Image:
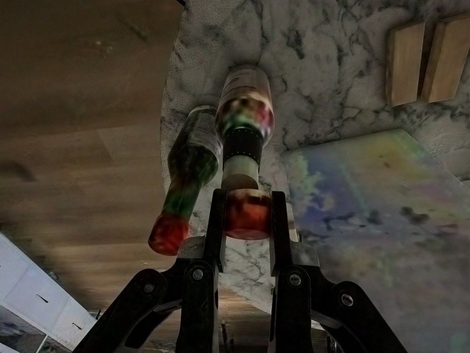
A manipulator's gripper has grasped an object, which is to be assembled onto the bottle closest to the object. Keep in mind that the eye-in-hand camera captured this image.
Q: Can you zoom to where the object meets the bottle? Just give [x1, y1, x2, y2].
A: [190, 150, 310, 270]
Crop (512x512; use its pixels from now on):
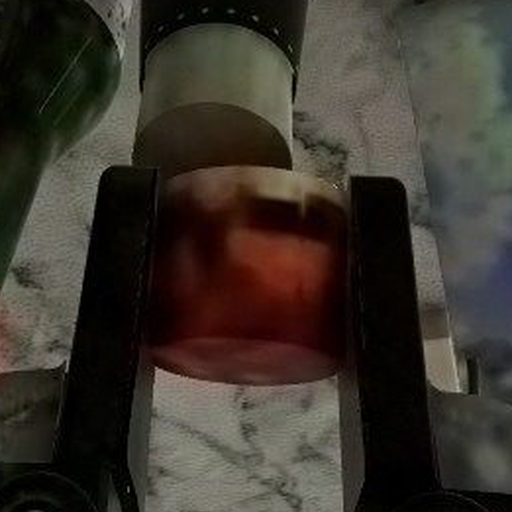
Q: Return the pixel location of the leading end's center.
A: [251, 206]
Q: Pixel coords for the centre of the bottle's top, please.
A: [211, 165]
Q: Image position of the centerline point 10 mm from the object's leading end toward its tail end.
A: [248, 283]
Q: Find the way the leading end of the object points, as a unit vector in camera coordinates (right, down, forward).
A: [0.07, -0.89, 0.46]
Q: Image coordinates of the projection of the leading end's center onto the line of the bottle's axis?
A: [208, 207]
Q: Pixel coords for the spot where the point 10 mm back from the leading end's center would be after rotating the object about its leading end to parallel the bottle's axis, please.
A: [250, 265]
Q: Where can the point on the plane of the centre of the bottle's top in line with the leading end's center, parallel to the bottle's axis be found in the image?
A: [252, 165]
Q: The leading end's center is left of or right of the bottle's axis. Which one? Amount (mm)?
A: 5.4 mm right
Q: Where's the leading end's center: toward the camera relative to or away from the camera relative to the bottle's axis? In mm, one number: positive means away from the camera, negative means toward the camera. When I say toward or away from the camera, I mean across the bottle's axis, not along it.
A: -0.5
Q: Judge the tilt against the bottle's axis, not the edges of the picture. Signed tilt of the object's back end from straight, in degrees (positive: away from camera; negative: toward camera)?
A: +24°
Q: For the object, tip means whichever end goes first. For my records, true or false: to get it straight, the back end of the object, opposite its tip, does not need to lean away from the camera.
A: True
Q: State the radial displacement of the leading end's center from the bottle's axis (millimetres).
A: 5.4
